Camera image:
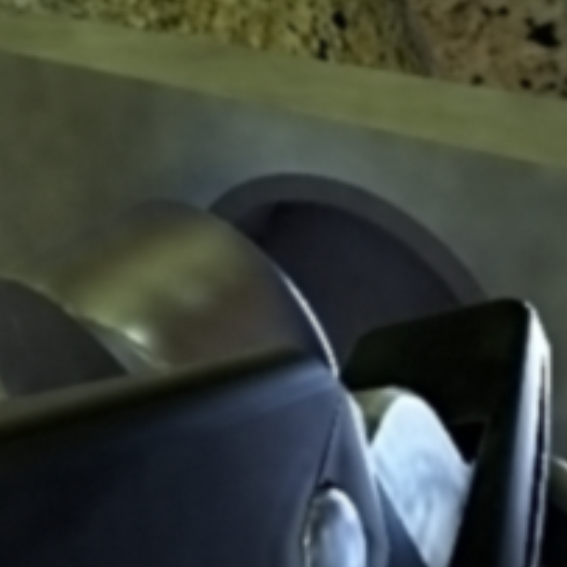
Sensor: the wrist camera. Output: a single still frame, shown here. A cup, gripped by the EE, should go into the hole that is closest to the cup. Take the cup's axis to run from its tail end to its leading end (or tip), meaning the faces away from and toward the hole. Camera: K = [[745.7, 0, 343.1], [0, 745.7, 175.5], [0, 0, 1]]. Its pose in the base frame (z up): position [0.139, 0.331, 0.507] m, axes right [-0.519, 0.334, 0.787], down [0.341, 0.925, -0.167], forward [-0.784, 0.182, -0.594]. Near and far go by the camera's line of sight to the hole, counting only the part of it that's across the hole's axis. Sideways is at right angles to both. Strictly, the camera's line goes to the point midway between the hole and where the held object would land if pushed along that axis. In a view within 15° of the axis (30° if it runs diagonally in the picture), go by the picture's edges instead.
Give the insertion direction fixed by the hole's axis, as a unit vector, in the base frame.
[-1.00, 0.00, 0.00]
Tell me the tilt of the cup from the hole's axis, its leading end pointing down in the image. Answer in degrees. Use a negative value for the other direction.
-1
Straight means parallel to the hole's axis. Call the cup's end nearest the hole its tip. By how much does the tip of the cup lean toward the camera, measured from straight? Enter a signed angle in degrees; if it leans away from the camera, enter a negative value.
10°
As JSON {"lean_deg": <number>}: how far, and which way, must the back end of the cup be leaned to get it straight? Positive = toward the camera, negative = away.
{"lean_deg": 10}
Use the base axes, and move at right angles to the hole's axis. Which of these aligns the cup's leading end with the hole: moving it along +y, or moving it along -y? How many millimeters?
11.3 mm +y
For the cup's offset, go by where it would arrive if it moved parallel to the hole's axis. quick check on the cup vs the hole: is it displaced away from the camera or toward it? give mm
away from the camera, 13.5 mm
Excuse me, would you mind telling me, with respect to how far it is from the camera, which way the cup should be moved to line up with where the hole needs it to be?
Nearer the camera
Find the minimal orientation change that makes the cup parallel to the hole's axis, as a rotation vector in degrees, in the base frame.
[0, -8, -6]
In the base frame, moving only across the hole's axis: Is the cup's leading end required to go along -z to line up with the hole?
no
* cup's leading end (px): (224, 329)
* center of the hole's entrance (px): (332, 359)
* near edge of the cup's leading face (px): (284, 266)
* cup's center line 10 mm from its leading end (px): (190, 358)
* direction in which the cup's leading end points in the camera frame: [0.59, -0.45, 0.67]
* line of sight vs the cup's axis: 62°
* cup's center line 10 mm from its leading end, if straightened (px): (193, 354)
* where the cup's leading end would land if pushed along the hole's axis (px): (240, 316)
